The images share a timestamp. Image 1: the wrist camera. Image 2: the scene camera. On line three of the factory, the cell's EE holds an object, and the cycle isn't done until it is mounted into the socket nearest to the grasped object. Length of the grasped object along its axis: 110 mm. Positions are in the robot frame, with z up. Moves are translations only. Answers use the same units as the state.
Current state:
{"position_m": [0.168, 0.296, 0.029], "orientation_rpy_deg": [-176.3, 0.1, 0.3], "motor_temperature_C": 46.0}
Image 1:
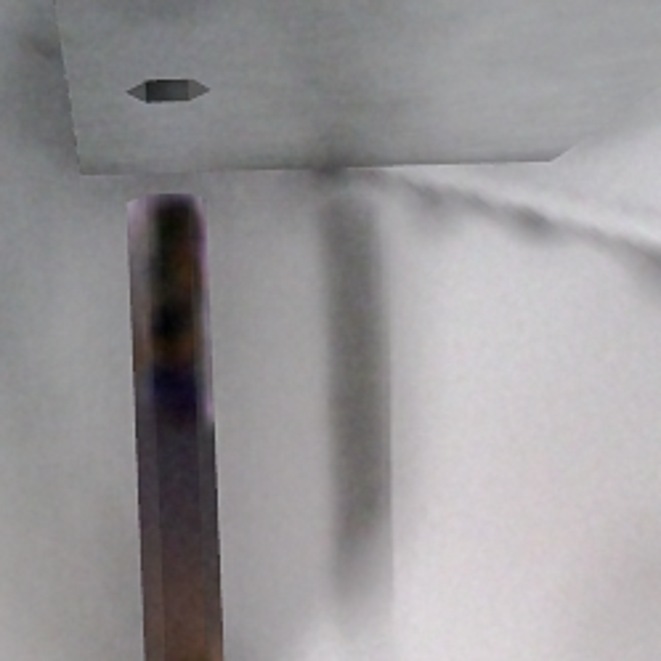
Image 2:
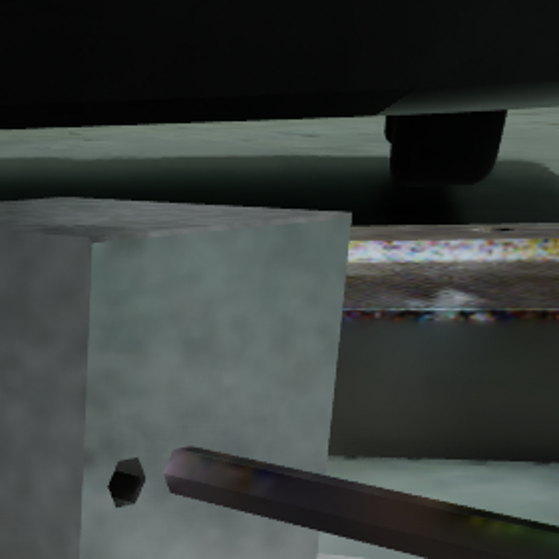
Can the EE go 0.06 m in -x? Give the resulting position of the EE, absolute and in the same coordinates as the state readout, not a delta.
[0.108, 0.296, 0.029]
